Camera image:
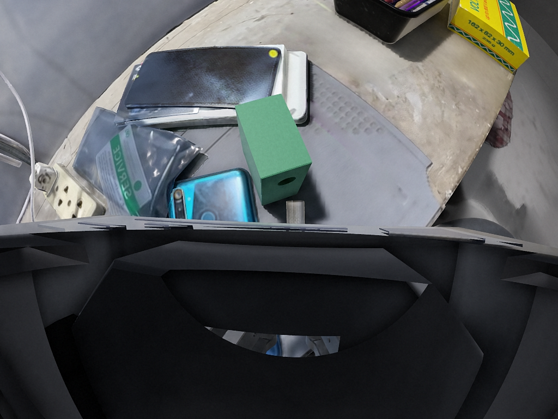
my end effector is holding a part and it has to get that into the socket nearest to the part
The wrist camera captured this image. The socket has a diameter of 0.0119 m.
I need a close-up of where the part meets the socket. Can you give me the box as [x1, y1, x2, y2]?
[240, 150, 340, 250]
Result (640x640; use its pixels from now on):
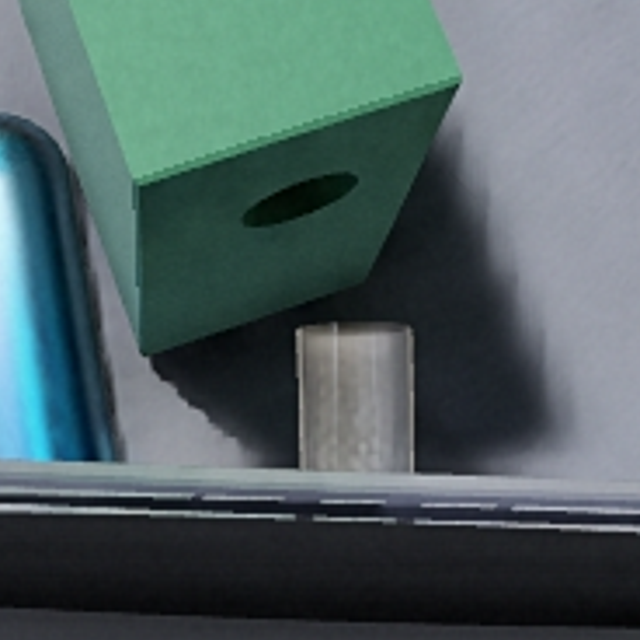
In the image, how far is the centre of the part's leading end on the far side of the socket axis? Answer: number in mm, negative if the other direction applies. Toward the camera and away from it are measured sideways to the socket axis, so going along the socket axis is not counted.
0.4
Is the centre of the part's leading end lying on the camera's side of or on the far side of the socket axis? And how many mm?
far side, 0.4 mm
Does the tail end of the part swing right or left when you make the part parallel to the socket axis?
right
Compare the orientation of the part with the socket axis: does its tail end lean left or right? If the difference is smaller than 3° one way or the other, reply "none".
left
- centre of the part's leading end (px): (354, 329)
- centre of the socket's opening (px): (299, 200)
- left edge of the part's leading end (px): (297, 330)
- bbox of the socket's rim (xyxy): [240, 173, 358, 227]
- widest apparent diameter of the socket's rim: 126 px
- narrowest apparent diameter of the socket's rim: 33 px
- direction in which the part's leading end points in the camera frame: [-0.02, -1.00, 0.08]
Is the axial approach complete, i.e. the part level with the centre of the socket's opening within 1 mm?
no
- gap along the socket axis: 13.4 mm
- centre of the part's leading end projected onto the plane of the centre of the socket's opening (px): (304, 199)
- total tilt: 20°
